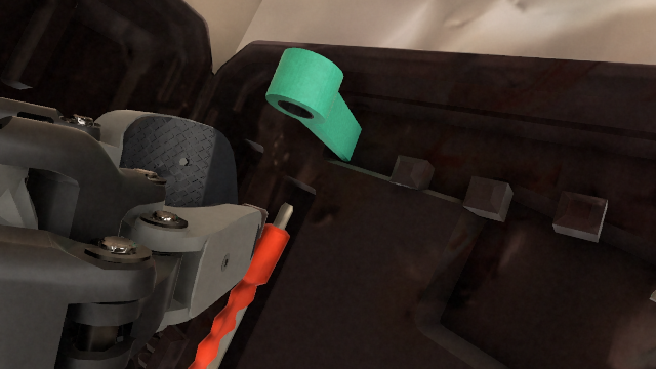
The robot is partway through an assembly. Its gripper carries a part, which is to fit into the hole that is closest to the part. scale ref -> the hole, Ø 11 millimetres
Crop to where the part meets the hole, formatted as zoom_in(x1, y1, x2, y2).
zoom_in(200, 90, 360, 250)
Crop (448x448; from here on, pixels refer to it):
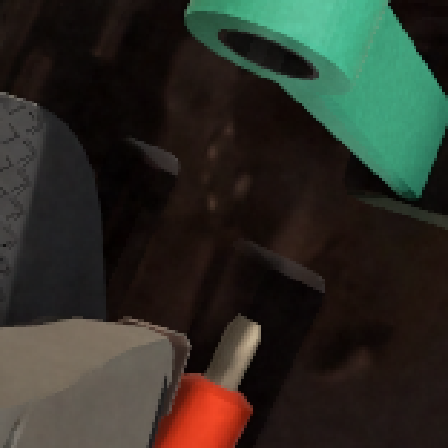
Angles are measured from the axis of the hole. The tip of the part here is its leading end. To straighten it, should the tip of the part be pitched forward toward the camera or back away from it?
The tip should be pitched back away from the camera.
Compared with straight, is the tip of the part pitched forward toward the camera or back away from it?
The tip is pitched forward toward the camera.
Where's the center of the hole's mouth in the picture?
[268, 55]
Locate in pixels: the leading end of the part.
[155, 326]
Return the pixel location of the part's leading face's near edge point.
[154, 329]
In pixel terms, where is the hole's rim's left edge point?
[222, 35]
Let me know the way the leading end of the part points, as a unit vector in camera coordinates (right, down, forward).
[0.30, -0.95, 0.04]
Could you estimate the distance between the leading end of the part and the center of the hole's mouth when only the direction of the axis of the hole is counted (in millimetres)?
33.6
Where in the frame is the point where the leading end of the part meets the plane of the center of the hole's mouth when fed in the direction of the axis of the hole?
[264, 59]
